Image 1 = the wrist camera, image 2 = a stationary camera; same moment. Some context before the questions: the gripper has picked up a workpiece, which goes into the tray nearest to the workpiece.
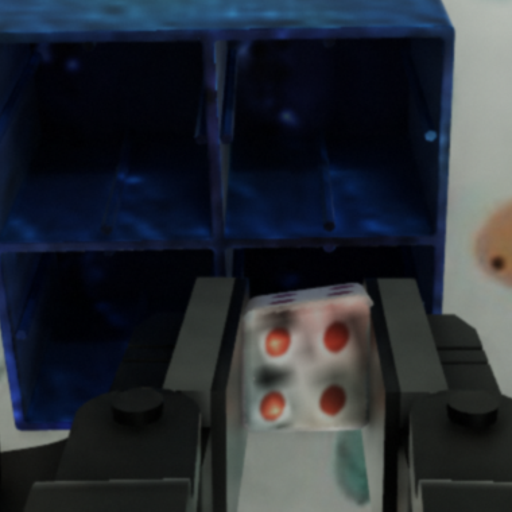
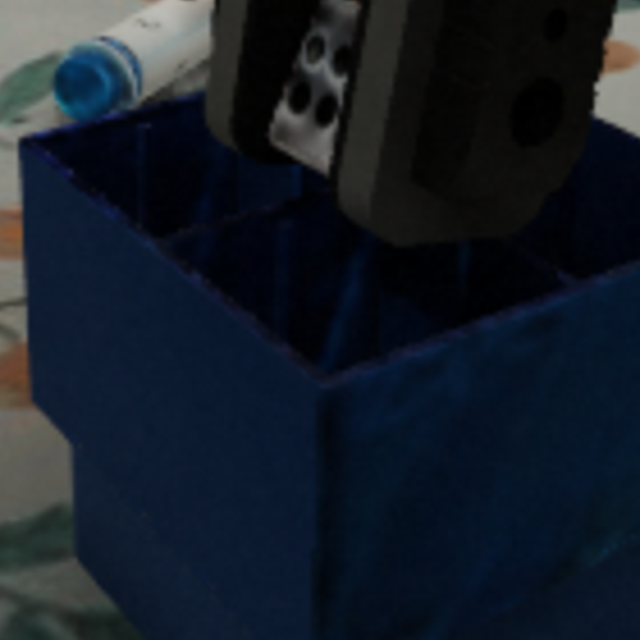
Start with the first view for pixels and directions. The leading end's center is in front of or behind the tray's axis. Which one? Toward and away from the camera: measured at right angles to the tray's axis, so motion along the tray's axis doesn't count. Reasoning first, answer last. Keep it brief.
The first view: leading end at [306, 345], tray at [329, 335]
The second view: leading end at [366, 183], tray at [361, 263]
Let g be the gap along the axis, d the offset away from the first view's camera, and s the offset to the right in the first view
s ≈ -3.3 mm
In the first view it looks 1.0 mm out along the axis: 0.56 g + 0.83 d + 0.01 s = 1.0
In the second view it looks 7.9 mm out along the axis: 0.88 g - 0.32 d - 0.36 s = 7.9
Solving: g = 6.5 mm, d = -3.1 mm
Final answer: In front
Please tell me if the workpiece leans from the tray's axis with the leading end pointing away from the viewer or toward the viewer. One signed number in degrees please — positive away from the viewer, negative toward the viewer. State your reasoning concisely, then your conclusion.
If it were straight, the workpiece would be seen about 35° from end-on
It's seen about 8° from end-on
Its back end leans 35 - 8 = 27° toward the viewer, so its leading end points away from the viewer
Final answer: 27
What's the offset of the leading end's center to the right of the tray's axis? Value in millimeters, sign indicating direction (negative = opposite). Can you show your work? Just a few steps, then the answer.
Leading end at [306, 345], tray at [329, 335]
Gap along the axis ≈ 6.5 mm
Pushed straight in, it lands at [305, 318]
Its miss has a component of 23.4 px to the left
Scale that way ≈ 7.09 px/mm
Offset = 23.4 / 7.09 = 3.3 mm
Final answer: -3.3
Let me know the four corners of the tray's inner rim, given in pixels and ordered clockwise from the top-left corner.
[224, 248], [435, 244], [427, 416], [230, 421]
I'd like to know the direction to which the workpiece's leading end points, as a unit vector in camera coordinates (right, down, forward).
[-0.02, 0.04, 1.00]
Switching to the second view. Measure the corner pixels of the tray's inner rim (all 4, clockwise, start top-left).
[160, 242], [387, 175], [570, 284], [328, 374]
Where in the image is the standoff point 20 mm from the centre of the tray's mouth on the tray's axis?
[368, 75]
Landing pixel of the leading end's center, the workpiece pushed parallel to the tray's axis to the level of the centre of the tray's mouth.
[364, 241]
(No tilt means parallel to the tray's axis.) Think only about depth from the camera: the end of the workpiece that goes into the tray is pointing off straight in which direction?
Toward the camera
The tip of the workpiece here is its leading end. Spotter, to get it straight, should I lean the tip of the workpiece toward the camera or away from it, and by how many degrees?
Away from the camera, 18°
